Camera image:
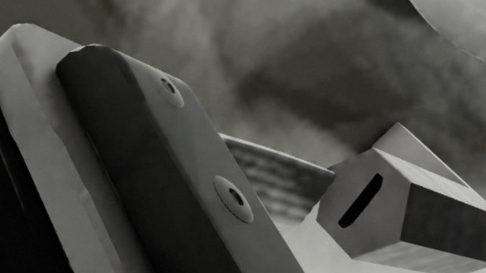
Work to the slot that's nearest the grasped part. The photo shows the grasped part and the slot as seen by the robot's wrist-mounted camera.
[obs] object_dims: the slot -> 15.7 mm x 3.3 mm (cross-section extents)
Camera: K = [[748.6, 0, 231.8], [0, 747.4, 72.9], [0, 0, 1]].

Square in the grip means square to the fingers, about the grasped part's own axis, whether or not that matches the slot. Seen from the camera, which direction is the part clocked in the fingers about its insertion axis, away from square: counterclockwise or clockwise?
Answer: counterclockwise
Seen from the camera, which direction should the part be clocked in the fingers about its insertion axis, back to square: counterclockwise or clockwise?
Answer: clockwise
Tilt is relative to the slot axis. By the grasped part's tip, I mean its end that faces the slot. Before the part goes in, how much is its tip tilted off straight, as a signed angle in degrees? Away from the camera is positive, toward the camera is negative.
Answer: +10°
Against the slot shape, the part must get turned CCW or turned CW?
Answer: CW
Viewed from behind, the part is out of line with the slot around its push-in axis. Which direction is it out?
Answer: Counterclockwise
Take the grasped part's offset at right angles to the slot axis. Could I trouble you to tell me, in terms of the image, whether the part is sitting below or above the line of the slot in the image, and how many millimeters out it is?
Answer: Below, 2.5 mm
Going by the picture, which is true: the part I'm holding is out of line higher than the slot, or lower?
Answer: lower
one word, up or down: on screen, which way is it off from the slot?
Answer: down
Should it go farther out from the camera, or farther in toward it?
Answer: Farther out from the camera, 1.6 mm.
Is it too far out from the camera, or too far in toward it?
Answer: Too far in toward the camera, 1.6 mm.
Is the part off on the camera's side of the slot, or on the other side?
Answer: the camera's side
